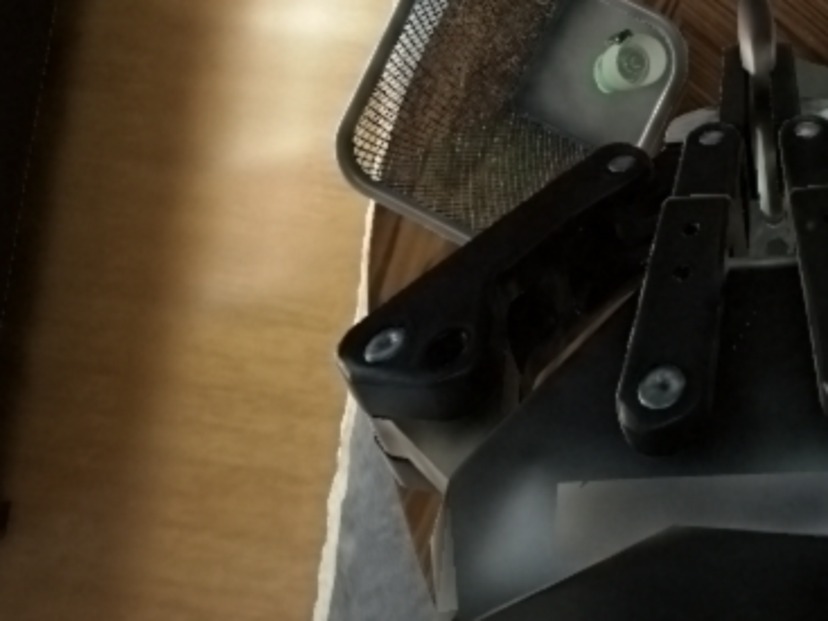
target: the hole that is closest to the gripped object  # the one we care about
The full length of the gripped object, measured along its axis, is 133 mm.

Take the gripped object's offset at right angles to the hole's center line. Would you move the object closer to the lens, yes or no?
Yes
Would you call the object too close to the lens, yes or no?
No
